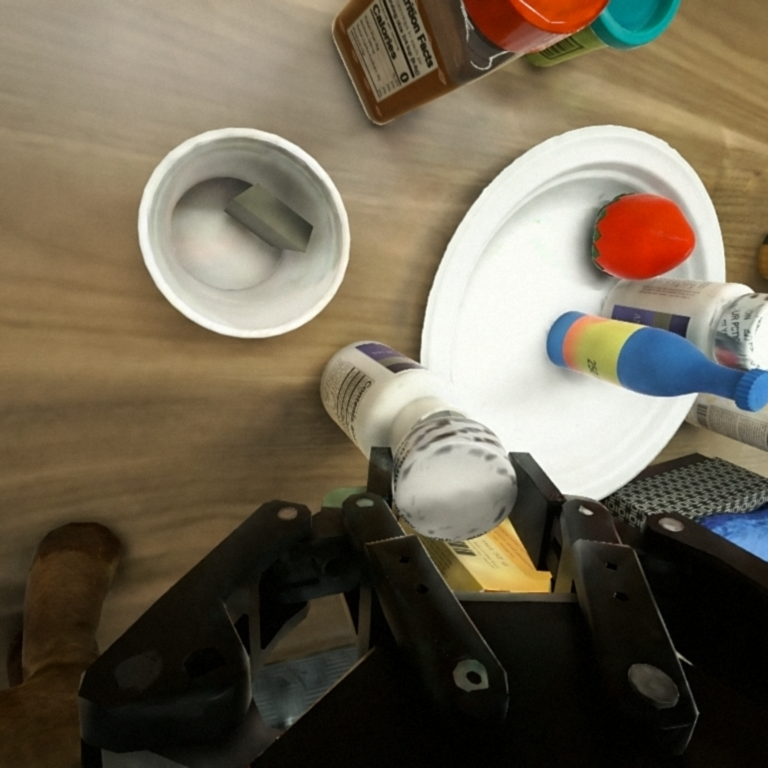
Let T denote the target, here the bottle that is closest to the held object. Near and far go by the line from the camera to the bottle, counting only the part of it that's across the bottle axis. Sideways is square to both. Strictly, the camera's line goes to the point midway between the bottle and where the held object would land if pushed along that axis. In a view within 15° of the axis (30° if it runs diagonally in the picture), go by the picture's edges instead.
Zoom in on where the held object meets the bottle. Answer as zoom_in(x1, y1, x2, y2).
zoom_in(350, 330, 550, 530)
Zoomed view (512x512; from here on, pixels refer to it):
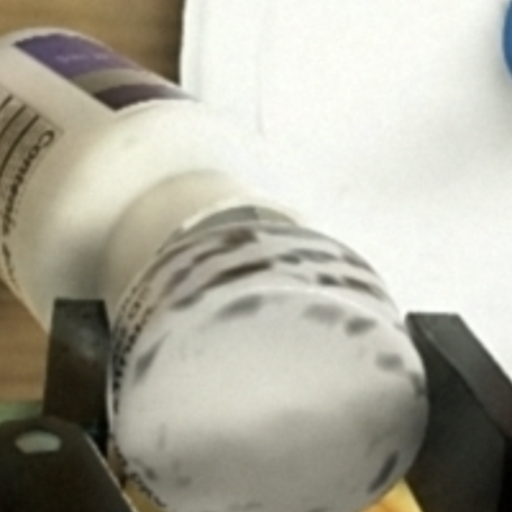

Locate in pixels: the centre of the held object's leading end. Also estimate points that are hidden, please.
x=252, y=342

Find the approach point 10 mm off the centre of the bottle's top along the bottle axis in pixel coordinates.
x=270, y=329

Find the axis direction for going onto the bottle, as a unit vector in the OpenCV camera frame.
[-0.39, -0.28, 0.88]

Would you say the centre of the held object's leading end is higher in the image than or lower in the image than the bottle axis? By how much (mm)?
lower, 2.9 mm

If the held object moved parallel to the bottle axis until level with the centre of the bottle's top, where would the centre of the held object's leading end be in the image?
x=212, y=308

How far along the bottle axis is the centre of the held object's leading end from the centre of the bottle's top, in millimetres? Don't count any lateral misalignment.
11.3 mm

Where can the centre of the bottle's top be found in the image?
x=234, y=300

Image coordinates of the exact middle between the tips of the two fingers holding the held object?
x=247, y=365

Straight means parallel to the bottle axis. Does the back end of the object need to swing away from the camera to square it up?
Yes

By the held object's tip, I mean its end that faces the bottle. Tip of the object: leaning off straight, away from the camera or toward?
Away

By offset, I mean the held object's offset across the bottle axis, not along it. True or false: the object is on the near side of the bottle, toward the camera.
True

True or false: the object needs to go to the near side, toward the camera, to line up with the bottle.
False
